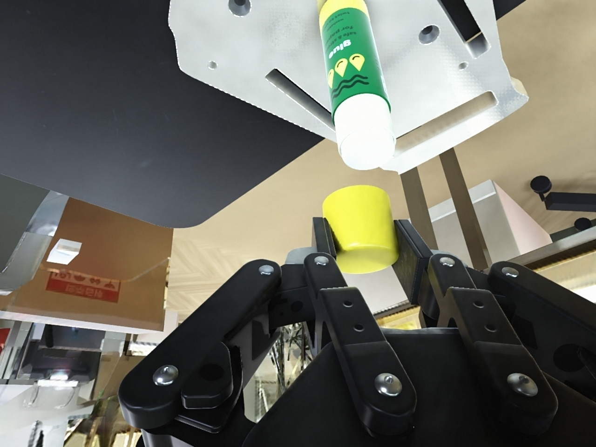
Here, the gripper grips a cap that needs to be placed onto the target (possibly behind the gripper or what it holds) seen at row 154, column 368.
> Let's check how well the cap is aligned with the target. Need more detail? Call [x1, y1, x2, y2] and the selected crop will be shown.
[240, 80, 450, 290]
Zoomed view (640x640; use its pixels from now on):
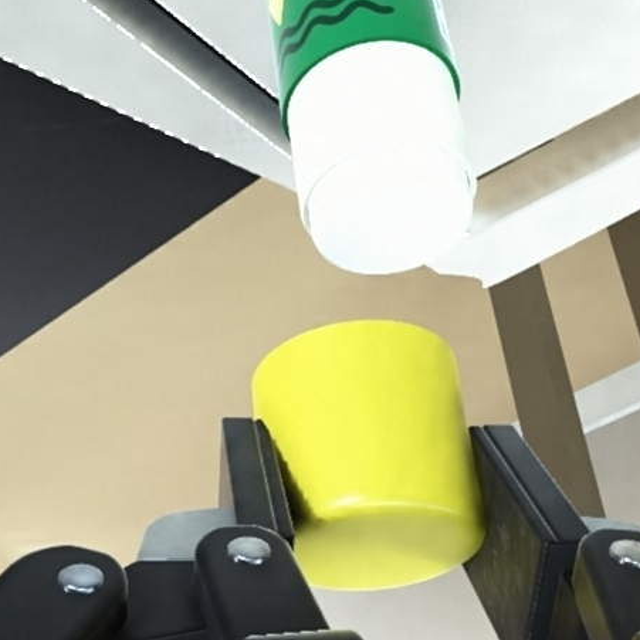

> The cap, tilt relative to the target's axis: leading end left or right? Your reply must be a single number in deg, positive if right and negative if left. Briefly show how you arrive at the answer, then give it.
Leading end at (352, 378)
20 mm back along its center line: (368, 493)
If it were straight, that would be at (369, 494)
The difference has a component of 1.1 px left
At about 6.96 px/mm, that's 1.1 / 6.96 = 0.2 mm
Its back end leans asin(0.2 / 20) = 1° that way, so its leading end points right
Final answer: 1

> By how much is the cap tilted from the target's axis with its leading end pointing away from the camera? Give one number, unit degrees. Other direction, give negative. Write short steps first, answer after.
If it were straight, the cap would be seen about 59° from end-on
It's seen about 58° from end-on
Its back end leans 59 - 58 = 1° closer to the camera, so its leading end points farther from the camera
Final answer: 1

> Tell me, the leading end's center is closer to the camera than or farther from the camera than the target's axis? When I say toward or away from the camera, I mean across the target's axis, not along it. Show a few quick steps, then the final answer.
Leading end at (352, 378), target at (392, 227)
Gap along the axis ≈ 19.6 mm
Pushed straight on, it lands at (337, 276)
Its miss has a component of 37.7 px farther from the camera
Scale that way ≈ 3.89 px/mm
Offset = 37.7 / 3.89 = 9.7 mm
Final answer: farther

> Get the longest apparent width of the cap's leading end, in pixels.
205 px

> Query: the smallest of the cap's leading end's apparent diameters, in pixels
107 px

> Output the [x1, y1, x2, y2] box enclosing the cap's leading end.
[252, 318, 455, 428]

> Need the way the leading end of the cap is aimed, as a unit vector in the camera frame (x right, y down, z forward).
[-0.04, -0.87, 0.50]

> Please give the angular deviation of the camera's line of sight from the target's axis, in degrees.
51°
